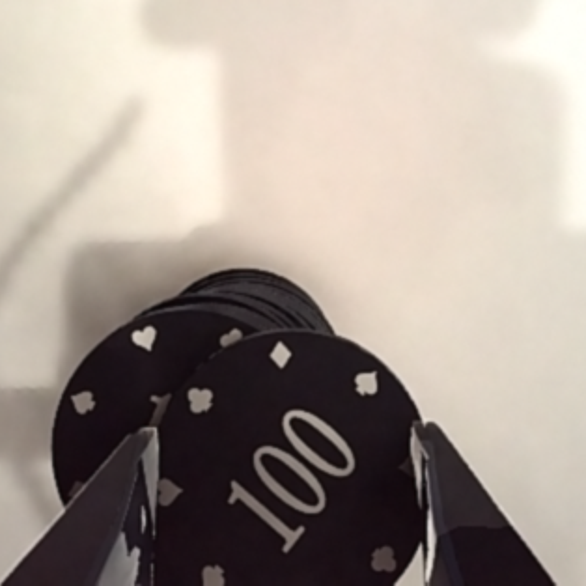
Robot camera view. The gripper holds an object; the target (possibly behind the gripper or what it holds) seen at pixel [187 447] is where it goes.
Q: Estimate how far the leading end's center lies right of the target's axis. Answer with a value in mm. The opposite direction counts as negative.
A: 14.9

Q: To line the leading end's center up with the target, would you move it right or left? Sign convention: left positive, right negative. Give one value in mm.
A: 14.9

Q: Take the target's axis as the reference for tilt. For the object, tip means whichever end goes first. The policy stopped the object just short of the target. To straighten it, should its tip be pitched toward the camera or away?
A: Its tip should be pitched toward the camera.

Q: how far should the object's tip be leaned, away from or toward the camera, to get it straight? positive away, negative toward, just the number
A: -4.5°

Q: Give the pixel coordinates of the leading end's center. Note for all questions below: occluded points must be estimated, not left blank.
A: (292, 470)

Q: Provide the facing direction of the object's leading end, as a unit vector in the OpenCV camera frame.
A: [-0.01, 0.11, 0.99]

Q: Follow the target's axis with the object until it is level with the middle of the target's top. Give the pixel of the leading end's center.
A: (293, 464)

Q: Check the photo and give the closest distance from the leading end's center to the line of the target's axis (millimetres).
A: 15.1 mm

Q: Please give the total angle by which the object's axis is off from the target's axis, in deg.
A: 4.6°
